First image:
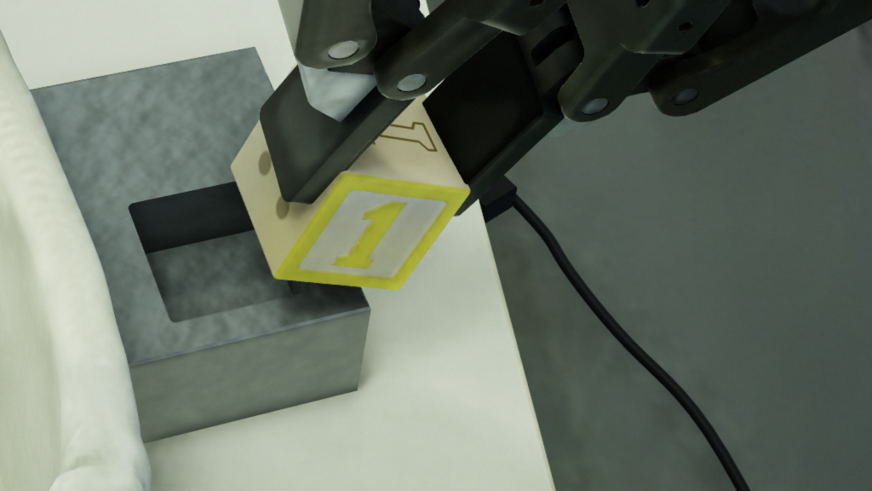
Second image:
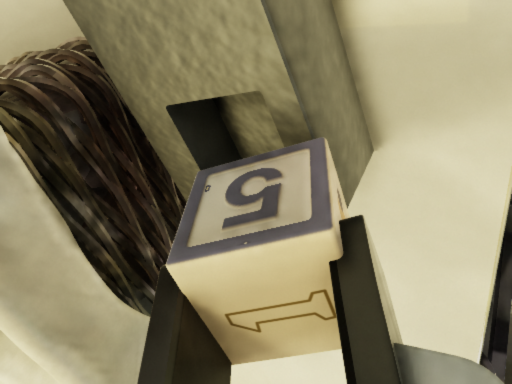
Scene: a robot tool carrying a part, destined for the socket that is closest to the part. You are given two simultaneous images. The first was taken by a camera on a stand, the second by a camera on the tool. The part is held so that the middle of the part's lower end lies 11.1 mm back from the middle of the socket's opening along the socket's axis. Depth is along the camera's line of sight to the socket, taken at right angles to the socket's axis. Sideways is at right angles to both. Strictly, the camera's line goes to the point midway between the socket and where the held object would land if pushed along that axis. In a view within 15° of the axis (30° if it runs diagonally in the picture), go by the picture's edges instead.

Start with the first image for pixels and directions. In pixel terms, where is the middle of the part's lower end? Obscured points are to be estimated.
x=313, y=229

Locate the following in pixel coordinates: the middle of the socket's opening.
x=222, y=246

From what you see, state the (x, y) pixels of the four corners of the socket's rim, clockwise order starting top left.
x=126, y=204, x=270, y=173, x=319, y=289, x=171, y=323

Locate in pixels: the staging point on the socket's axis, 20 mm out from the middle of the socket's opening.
x=226, y=183

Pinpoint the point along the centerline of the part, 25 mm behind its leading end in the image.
x=372, y=143

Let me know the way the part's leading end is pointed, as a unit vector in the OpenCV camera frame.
[-0.49, 0.67, 0.57]

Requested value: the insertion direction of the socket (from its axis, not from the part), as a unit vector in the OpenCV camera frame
[-0.12, 0.62, 0.78]

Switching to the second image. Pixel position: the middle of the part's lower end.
x=279, y=206

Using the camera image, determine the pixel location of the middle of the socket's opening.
x=234, y=151

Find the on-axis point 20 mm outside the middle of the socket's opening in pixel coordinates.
x=194, y=201

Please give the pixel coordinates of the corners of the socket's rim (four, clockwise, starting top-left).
x=164, y=105, x=260, y=90, x=305, y=196, x=214, y=195

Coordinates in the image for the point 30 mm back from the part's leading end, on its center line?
x=274, y=306

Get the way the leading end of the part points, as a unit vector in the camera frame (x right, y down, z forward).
[0.07, -0.58, 0.81]

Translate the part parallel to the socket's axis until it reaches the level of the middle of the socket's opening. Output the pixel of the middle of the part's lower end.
x=297, y=176

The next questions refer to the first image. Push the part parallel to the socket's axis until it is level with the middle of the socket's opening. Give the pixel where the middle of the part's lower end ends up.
x=309, y=263

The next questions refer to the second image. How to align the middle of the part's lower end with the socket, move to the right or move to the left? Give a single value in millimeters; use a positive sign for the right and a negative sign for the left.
-17

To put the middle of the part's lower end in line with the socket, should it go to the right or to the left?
left

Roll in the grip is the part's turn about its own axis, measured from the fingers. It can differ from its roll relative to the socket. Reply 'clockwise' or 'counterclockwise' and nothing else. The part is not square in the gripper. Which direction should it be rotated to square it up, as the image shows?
counterclockwise

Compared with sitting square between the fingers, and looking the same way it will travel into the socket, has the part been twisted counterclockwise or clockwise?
clockwise

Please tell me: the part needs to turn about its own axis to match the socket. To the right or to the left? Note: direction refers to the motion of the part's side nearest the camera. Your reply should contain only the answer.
left

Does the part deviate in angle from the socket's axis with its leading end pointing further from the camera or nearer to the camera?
further

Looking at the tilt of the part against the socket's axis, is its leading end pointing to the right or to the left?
left

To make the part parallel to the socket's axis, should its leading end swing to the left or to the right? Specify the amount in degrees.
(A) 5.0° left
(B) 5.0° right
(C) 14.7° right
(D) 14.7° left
C
